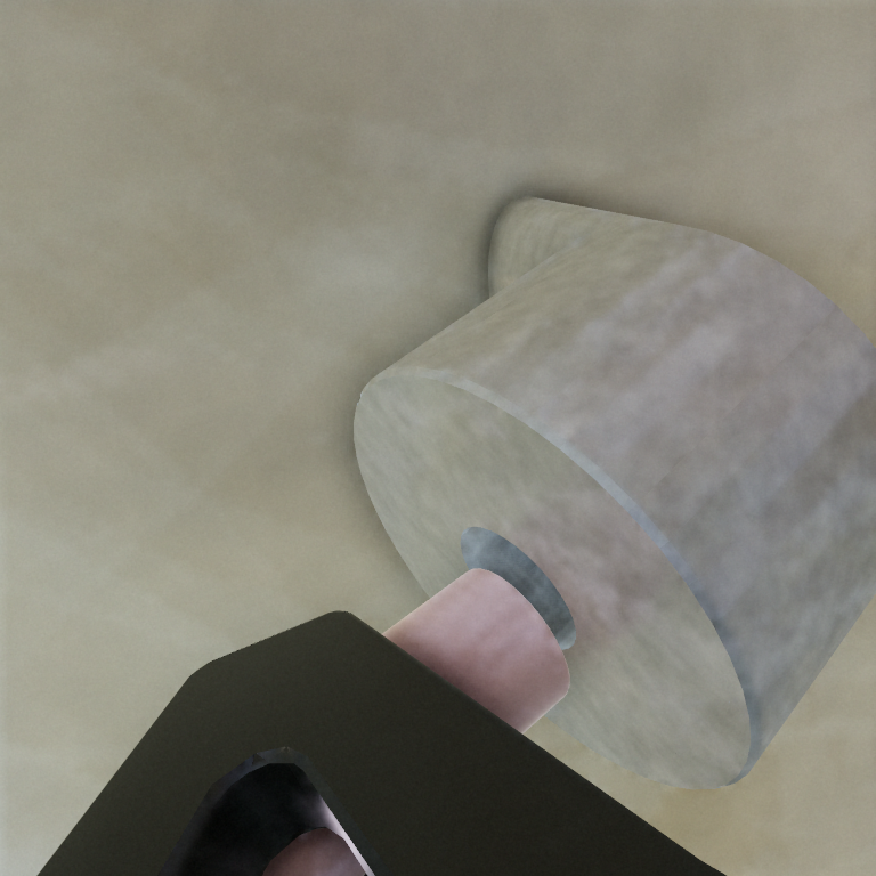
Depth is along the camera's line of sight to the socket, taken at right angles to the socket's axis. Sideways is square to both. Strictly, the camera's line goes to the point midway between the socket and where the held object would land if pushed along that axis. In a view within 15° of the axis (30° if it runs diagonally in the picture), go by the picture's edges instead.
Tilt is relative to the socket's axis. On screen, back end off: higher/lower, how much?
Higher, 5°

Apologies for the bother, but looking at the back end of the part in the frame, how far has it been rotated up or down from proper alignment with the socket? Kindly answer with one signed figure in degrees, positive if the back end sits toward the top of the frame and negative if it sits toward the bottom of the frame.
+5°

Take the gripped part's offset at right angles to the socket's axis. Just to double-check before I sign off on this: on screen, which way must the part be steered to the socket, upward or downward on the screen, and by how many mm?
Upward, 2.7 mm

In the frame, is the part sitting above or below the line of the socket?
Below
